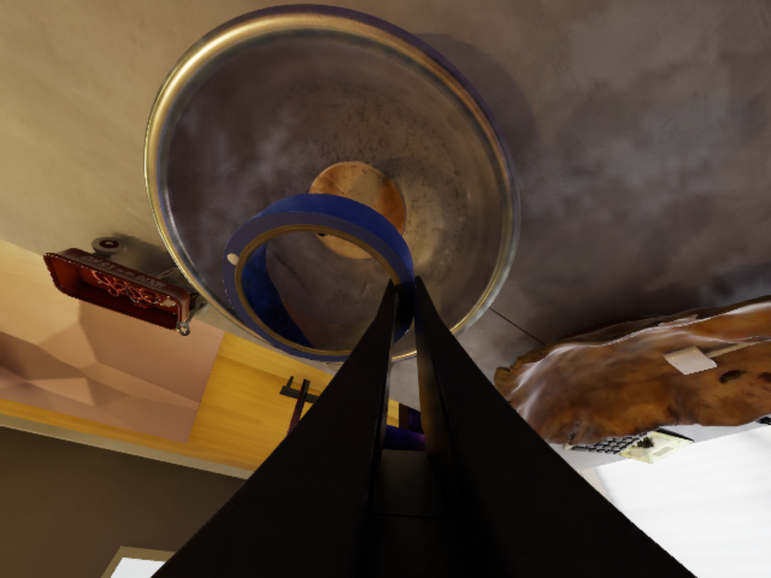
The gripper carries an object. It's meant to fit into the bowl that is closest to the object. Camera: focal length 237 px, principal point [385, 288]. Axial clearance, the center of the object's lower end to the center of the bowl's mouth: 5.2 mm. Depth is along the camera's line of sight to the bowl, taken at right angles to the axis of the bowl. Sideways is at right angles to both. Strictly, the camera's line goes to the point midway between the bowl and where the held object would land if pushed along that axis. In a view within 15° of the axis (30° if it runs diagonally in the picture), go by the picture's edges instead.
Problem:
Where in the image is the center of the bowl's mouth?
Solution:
[338, 263]

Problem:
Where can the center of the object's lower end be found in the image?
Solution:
[331, 277]

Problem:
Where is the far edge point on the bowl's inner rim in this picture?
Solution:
[303, 353]

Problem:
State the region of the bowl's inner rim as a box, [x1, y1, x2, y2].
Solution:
[158, 30, 508, 361]

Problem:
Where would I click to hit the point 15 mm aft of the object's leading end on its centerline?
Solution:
[325, 293]

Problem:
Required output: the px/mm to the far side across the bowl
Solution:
1.4

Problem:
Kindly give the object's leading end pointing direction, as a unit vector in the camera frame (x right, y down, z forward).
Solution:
[0.05, -0.60, 0.80]

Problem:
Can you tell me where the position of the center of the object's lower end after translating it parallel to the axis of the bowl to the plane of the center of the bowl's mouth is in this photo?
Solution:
[333, 272]

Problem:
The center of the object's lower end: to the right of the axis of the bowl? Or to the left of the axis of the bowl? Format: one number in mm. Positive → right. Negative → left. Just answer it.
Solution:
-0.9

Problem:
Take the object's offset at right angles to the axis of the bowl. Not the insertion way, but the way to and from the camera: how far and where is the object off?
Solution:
7.4 mm too far from the camera
